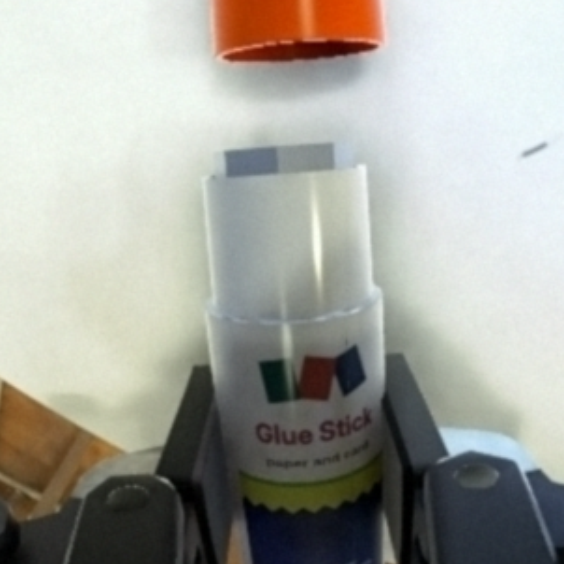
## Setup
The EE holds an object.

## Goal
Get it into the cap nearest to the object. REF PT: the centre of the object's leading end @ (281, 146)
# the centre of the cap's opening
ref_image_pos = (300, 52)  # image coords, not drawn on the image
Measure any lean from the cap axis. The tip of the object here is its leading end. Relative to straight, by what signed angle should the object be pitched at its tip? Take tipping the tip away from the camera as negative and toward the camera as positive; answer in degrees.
+3.9°
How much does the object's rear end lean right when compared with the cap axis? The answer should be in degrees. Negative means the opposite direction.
-0.1
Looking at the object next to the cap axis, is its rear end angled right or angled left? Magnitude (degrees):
0.1° left
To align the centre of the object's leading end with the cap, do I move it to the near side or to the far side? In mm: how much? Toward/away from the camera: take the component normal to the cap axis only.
Hard to tell from this view: probably between 0.0 mm and 11.0 mm to the far side. A closer look or another angle would help.
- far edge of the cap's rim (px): (299, 60)
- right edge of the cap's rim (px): (379, 47)
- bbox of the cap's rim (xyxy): [221, 39, 380, 62]
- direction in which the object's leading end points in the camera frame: [-0.07, -0.99, -0.11]
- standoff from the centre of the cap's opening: 14.9 mm
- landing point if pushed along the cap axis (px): (274, 48)
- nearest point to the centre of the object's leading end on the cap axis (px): (307, 142)
